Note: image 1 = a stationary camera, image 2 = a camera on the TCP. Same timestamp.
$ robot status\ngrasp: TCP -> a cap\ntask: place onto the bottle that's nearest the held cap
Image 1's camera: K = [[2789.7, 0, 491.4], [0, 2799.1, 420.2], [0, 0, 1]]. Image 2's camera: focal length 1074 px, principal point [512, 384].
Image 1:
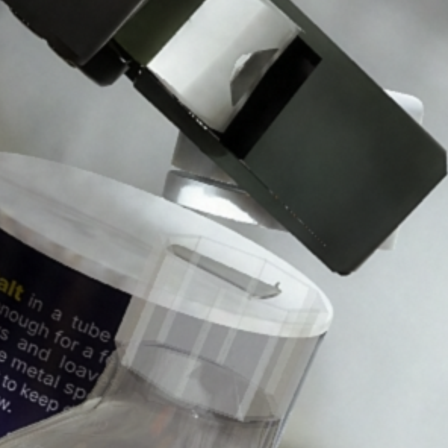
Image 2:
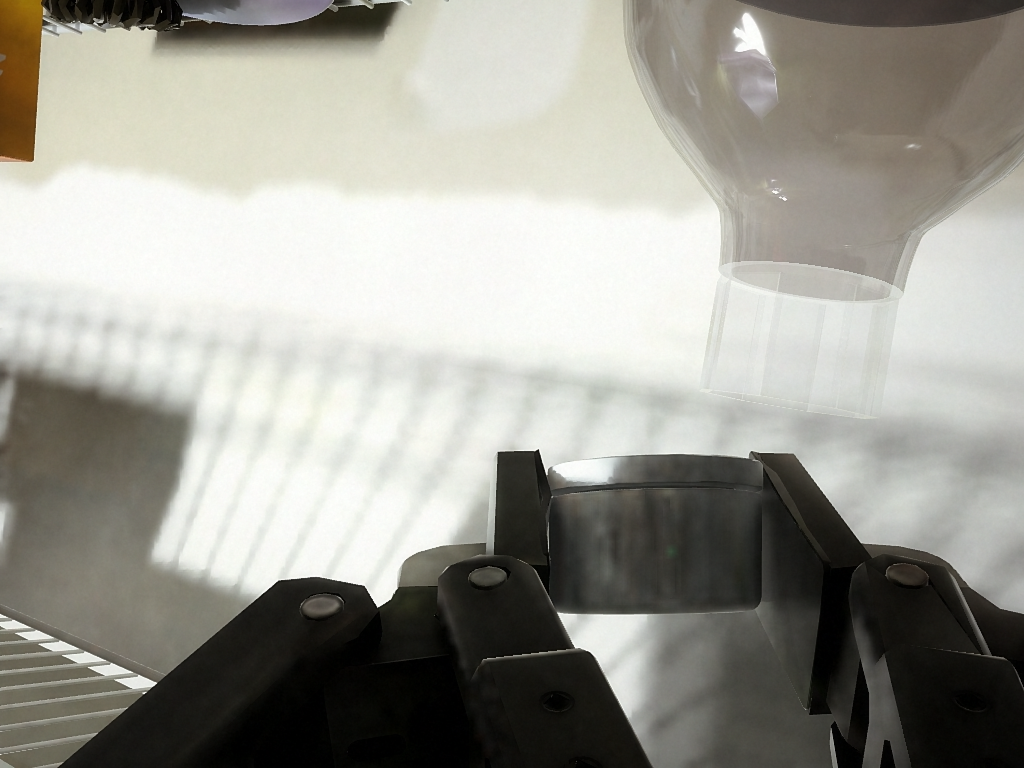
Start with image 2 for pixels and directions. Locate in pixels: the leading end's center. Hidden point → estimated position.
[653, 466]
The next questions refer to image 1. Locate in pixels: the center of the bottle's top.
[244, 271]
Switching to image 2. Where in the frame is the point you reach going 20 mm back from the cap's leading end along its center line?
[658, 607]
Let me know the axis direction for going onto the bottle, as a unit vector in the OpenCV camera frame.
[0.18, -0.98, 0.03]
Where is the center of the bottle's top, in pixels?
[785, 405]
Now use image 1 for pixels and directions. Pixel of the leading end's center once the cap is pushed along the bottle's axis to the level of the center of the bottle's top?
[243, 306]
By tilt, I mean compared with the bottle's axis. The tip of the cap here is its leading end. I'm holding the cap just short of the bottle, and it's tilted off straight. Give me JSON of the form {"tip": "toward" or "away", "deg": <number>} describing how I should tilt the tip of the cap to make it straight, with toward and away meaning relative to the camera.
{"tip": "away", "deg": 10}
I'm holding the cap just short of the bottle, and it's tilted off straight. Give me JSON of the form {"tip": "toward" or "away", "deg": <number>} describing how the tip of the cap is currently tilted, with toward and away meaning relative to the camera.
{"tip": "toward", "deg": 10}
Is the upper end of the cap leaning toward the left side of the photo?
Yes
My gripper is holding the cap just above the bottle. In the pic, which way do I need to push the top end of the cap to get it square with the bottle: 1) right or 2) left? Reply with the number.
1
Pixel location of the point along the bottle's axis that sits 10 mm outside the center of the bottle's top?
[270, 208]
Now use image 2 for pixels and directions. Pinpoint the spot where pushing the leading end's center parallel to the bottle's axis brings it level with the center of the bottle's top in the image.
[668, 383]
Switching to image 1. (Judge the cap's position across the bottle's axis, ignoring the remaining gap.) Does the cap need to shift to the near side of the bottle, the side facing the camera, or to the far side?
far
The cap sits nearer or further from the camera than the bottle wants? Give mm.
Nearer, 17.3 mm.
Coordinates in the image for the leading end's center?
[278, 224]
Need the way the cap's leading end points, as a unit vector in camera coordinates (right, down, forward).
[-0.22, 0.97, 0.11]
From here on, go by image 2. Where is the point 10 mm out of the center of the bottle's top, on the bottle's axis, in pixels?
[773, 472]
